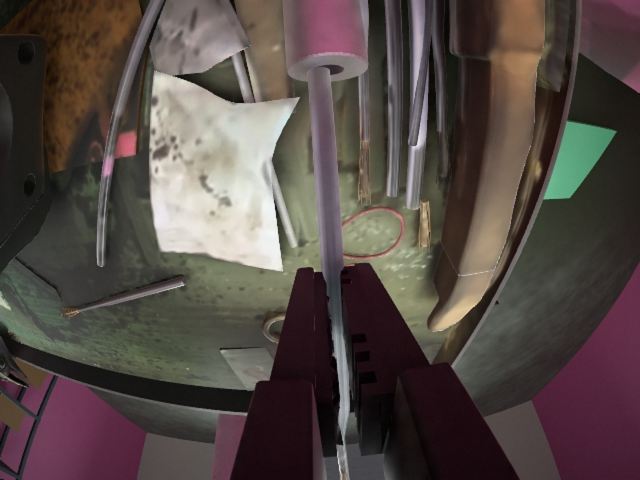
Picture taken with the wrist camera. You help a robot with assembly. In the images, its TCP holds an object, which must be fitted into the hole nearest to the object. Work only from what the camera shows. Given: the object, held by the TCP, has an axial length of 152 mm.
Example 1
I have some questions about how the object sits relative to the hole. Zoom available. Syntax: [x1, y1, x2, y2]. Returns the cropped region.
[240, 20, 400, 180]
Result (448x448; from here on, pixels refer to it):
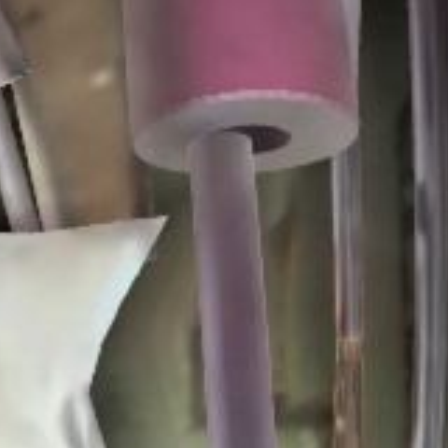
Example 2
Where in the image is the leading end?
[219, 142]
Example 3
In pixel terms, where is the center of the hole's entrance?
[246, 140]
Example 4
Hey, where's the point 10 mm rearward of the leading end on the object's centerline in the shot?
[230, 263]
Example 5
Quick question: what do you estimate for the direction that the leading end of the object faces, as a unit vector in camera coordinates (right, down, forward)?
[-0.08, -0.97, -0.22]
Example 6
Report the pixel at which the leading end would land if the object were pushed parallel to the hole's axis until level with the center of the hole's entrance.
[218, 133]
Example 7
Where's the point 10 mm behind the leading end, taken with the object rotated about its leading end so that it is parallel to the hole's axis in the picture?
[229, 264]
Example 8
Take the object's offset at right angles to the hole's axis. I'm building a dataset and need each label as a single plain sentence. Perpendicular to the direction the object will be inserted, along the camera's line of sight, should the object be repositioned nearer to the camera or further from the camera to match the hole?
It should be repositioned further from the camera.
